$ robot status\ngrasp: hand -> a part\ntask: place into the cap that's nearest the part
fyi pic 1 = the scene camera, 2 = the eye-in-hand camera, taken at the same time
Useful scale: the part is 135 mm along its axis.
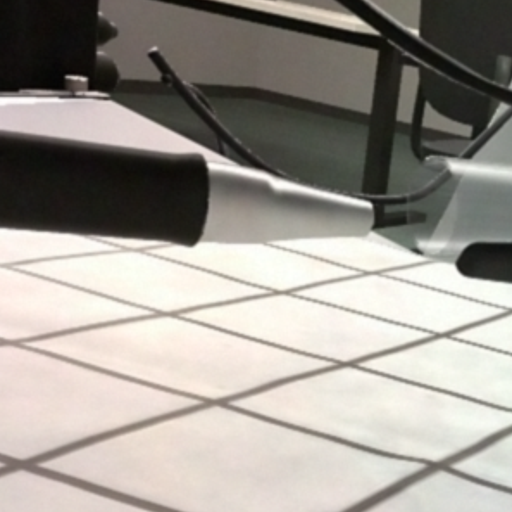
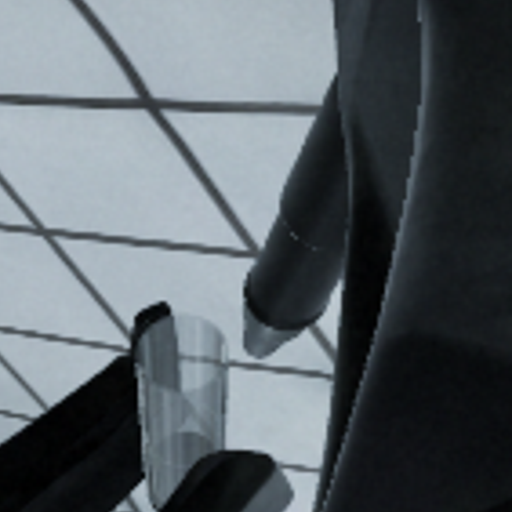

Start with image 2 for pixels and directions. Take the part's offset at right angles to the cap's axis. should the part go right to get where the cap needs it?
no
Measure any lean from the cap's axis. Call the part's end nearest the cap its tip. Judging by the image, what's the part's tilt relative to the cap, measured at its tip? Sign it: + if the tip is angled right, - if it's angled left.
-9°
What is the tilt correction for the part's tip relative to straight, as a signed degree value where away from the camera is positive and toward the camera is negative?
-5°
